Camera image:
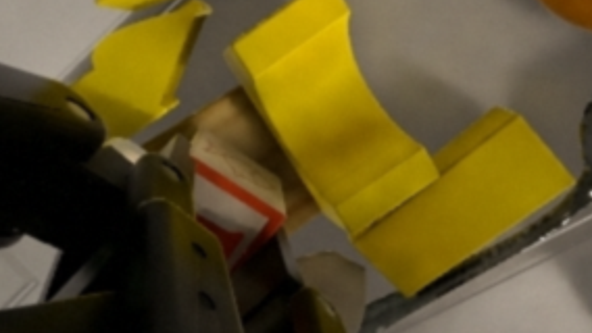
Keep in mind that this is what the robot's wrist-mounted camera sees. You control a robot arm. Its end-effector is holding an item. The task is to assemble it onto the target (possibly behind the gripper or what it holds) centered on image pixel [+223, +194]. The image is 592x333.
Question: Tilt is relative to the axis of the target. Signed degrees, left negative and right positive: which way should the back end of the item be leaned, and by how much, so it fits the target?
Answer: -4°
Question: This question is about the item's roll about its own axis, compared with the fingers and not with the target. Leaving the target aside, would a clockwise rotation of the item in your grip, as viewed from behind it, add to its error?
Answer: No
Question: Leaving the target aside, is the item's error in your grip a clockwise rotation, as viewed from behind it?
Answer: No
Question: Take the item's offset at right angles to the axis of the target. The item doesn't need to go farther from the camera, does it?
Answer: Yes, it does.
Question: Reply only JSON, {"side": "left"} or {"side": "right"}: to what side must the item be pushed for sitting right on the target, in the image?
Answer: {"side": "right"}
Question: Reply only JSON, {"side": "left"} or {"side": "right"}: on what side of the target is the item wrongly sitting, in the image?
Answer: {"side": "left"}
